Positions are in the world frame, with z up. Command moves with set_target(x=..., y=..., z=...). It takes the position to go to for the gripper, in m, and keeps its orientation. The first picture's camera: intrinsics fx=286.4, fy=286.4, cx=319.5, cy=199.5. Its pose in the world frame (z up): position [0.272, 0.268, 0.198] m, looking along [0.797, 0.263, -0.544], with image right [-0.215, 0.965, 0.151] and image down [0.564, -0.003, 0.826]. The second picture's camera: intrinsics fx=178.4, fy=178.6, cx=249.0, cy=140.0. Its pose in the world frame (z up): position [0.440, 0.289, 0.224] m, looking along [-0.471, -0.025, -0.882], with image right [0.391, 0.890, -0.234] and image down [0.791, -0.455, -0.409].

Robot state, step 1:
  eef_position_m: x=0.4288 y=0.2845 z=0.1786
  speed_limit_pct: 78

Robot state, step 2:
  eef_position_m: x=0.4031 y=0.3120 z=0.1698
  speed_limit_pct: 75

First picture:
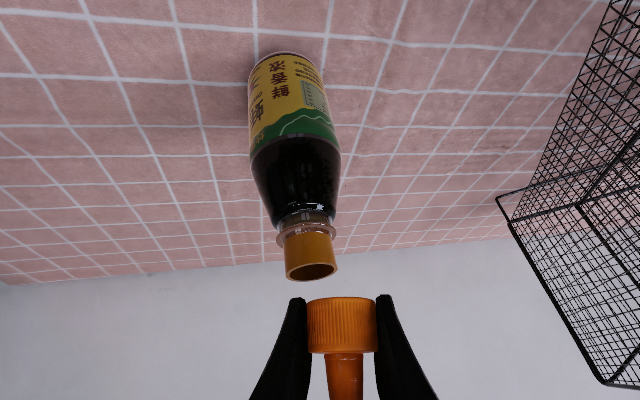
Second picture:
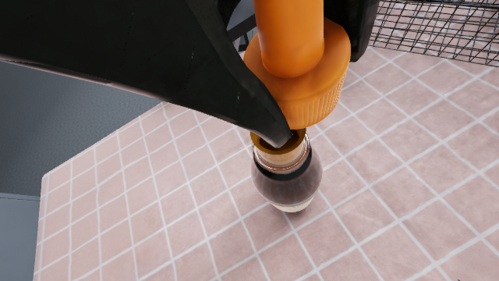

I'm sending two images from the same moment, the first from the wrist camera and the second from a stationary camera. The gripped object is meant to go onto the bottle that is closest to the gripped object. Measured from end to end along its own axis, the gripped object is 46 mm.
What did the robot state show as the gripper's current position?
x=0.4031 y=0.3120 z=0.1698
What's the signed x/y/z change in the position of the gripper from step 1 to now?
x=-0.0257 y=0.0275 z=-0.0088
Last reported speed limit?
75%
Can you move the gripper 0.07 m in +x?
set_target(x=0.4731, y=0.3120, z=0.1698)
